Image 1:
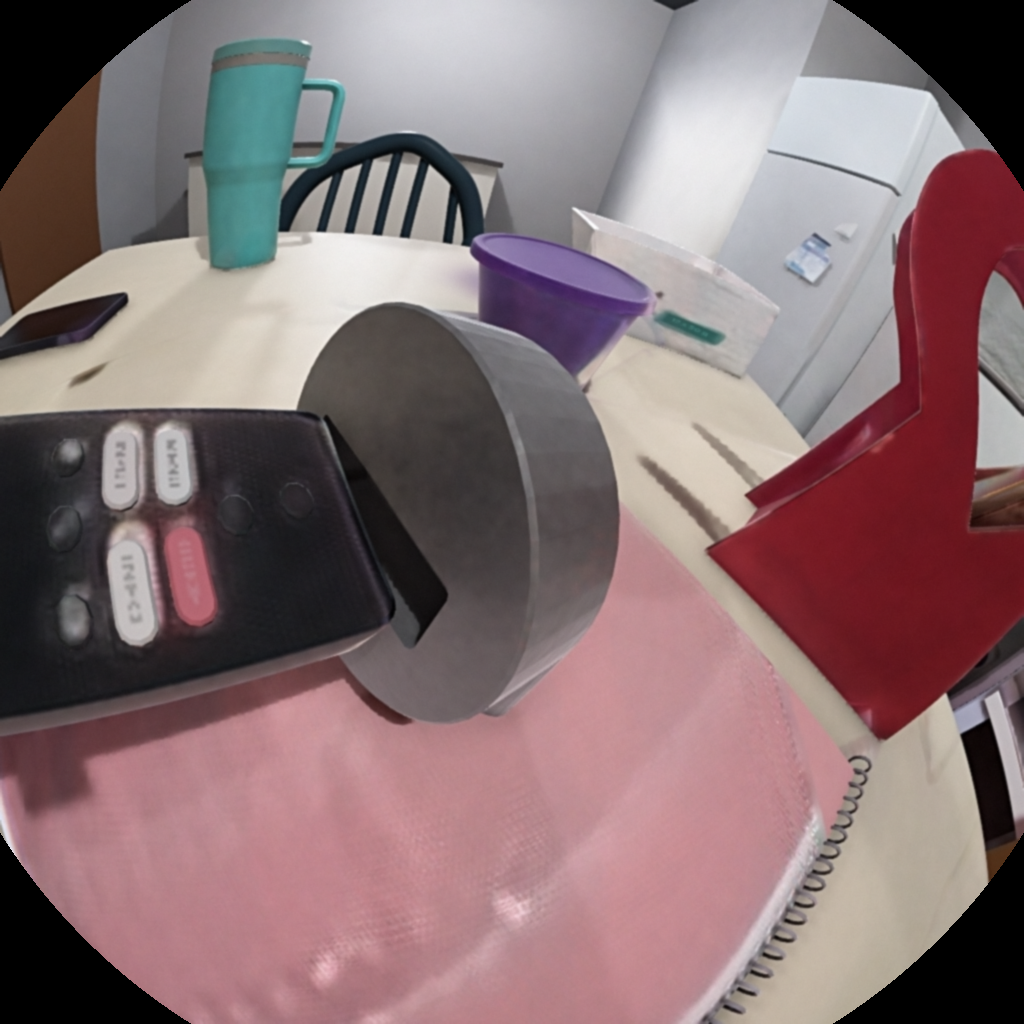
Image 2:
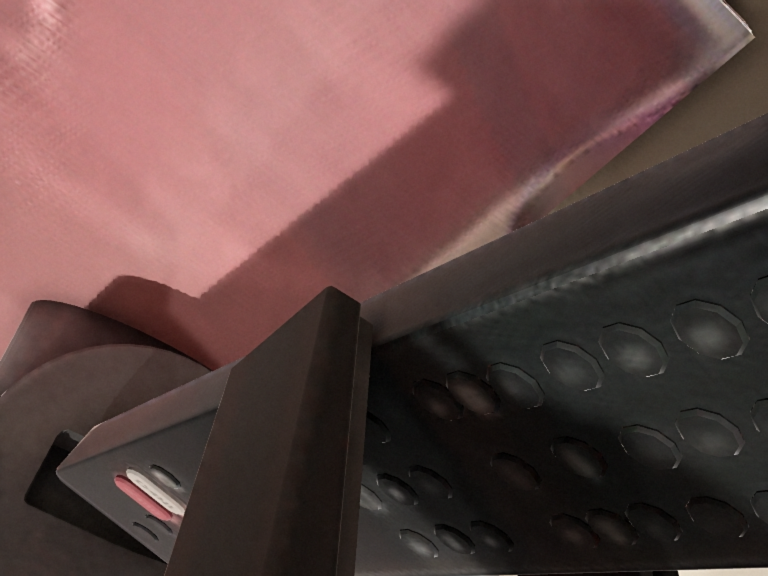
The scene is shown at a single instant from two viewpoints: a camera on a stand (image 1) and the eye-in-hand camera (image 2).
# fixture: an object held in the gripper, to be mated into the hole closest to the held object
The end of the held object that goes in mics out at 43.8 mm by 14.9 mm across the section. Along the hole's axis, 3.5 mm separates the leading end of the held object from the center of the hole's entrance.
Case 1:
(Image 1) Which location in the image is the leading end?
[343, 522]

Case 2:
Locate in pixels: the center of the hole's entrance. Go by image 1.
[360, 522]

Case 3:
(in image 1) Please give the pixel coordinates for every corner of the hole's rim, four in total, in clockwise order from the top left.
[326, 408], [452, 591], [411, 656], [306, 480]

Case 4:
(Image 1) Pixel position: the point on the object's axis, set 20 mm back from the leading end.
[237, 535]

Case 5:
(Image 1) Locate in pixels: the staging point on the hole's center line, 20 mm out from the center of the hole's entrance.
[258, 540]

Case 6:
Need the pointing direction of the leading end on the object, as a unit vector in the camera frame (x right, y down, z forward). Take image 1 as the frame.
[0.63, -0.09, 0.77]

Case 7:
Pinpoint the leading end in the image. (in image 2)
[143, 506]

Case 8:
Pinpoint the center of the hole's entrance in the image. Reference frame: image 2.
[136, 506]

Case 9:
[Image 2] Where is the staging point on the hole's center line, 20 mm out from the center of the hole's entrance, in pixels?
[169, 494]

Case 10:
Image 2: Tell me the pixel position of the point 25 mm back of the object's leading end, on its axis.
[188, 496]

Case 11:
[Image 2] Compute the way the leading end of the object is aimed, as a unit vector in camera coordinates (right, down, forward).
[-0.60, 0.28, 0.75]

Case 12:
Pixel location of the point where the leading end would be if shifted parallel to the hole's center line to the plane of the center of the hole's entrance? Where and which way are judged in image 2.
[137, 507]

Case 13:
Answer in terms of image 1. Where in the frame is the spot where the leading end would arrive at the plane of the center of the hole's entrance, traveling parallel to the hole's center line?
[359, 520]

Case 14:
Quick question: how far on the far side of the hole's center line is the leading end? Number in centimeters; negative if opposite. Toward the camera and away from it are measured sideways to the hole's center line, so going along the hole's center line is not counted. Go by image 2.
0.02

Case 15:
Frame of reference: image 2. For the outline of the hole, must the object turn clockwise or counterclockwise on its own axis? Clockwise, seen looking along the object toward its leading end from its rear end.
Counterclockwise

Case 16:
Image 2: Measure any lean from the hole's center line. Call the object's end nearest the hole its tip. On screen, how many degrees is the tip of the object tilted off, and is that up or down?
2°, up
